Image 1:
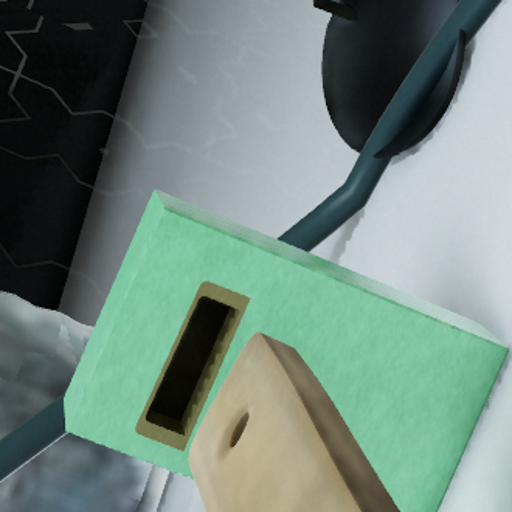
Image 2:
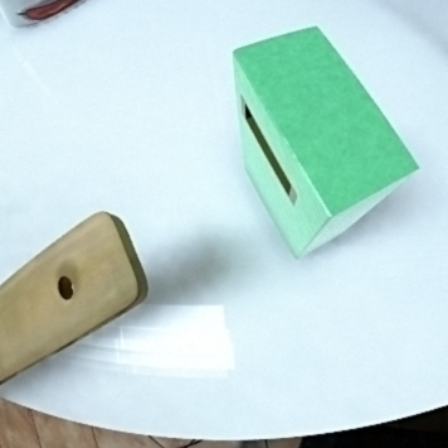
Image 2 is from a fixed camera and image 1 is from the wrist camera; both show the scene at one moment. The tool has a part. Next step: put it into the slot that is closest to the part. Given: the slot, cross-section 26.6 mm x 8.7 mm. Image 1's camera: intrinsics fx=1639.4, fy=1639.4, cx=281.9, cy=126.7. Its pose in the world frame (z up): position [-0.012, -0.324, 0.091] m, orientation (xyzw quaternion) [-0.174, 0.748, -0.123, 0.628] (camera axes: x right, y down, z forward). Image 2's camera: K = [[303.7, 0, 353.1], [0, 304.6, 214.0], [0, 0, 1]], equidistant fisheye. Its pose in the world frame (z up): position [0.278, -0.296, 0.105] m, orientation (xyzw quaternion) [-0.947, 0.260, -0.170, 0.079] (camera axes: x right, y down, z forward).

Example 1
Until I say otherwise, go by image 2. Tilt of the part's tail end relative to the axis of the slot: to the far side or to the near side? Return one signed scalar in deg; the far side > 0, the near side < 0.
2
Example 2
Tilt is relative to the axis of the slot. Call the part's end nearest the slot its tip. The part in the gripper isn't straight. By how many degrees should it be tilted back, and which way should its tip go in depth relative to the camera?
2°, tip away from the camera
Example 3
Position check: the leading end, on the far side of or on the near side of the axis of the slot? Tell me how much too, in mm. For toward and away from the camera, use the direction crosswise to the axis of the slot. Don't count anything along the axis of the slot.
Near side, 1.7 mm
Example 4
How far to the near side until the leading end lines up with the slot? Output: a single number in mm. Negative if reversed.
-1.7
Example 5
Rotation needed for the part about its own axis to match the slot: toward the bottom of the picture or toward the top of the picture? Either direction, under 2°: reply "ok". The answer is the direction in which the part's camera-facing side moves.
Up
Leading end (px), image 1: (235, 396)
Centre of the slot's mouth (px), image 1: (192, 365)
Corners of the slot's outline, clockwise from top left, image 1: (199, 293), (240, 310), (185, 436), (143, 420)
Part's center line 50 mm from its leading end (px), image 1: (287, 504)
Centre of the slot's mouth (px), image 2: (265, 148)
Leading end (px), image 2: (130, 249)
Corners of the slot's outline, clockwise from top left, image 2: (244, 102), (291, 185), (288, 196), (245, 119)
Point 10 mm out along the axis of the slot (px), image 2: (231, 165)
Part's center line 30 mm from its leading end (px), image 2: (53, 298)
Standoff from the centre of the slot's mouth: 43.3 mm
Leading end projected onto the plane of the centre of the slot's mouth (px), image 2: (276, 169)
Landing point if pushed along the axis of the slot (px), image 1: (208, 336)
